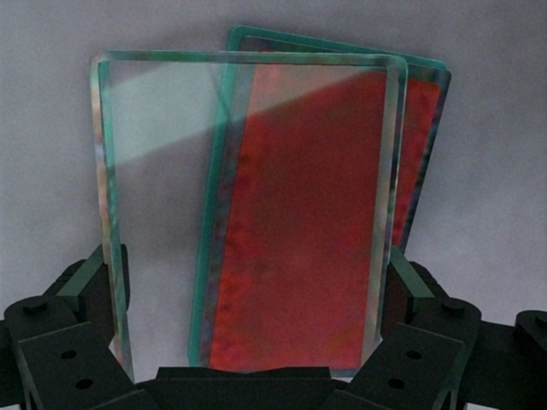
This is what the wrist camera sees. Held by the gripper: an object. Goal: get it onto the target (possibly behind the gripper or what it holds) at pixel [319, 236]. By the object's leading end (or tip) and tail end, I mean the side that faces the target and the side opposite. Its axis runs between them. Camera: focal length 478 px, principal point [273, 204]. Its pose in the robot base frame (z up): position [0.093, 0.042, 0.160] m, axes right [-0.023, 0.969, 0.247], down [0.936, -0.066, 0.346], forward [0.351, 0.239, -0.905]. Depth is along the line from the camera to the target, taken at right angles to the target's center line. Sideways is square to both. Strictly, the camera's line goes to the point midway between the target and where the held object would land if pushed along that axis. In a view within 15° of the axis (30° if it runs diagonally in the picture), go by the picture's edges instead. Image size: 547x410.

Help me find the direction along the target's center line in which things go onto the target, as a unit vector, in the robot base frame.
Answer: [0.00, 0.00, -1.00]

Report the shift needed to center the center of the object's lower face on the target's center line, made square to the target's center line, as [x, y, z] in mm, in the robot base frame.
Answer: [-2.6, 29.3, 0.0]

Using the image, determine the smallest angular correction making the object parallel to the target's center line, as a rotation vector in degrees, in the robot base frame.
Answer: [-12, 2, 0]

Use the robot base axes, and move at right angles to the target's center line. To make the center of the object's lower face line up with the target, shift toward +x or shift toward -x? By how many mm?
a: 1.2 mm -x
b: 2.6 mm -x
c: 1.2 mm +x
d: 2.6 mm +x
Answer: b

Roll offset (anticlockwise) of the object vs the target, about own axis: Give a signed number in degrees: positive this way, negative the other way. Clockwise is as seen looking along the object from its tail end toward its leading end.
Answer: 9

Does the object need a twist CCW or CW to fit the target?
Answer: It needs a 9° twist CW.

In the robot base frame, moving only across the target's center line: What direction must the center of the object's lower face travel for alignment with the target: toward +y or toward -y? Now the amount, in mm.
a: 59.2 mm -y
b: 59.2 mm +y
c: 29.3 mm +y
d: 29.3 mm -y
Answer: c

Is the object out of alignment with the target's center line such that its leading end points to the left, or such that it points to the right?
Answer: Right

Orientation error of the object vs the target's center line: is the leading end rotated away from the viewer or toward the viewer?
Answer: Away

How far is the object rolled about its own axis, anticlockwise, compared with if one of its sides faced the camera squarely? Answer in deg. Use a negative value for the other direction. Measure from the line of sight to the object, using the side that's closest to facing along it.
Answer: 1
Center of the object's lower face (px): [247, 278]
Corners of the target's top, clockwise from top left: [247, 31], [459, 73], [369, 379], [193, 383]
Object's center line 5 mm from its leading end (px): [247, 286]
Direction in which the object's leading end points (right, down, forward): [-0.04, -0.32, 0.95]
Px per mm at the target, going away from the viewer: 2.5
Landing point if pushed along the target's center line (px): [236, 250]
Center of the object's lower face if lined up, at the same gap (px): [340, 261]
